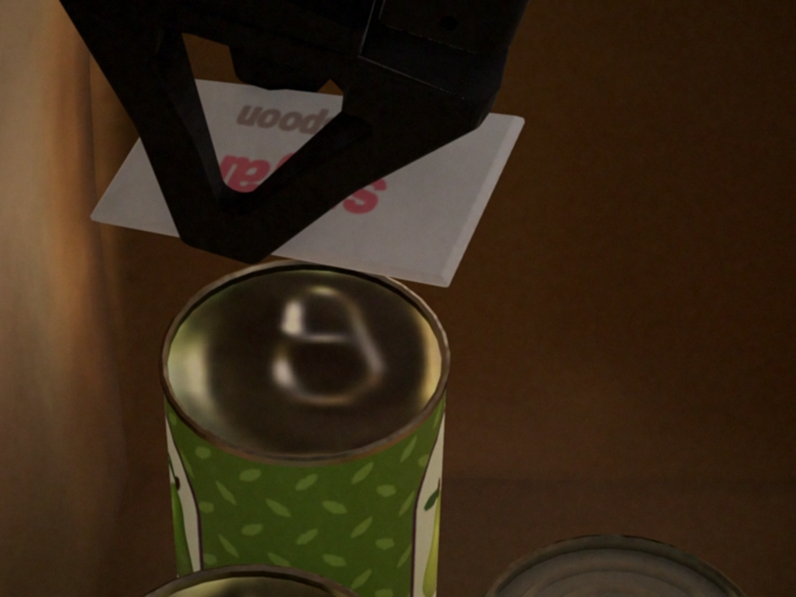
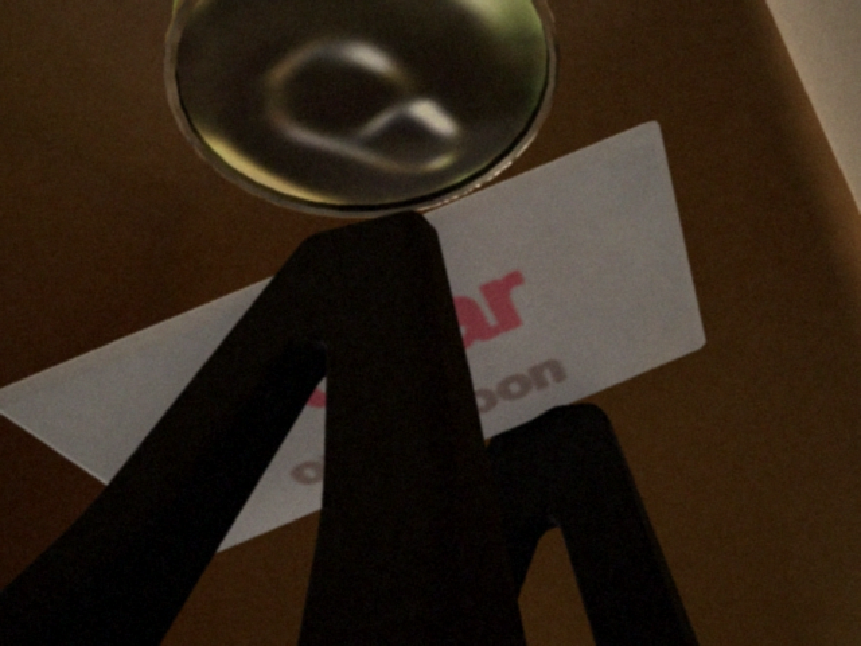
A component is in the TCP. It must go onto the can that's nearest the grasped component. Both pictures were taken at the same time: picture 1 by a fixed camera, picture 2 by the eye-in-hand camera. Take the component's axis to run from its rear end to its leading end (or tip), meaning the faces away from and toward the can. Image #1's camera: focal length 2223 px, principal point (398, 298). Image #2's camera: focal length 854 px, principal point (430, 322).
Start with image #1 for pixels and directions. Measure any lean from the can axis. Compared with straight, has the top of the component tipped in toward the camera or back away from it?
It has tipped 2 degrees in toward the camera.

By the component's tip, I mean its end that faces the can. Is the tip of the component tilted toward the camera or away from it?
away

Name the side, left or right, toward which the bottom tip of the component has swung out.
right
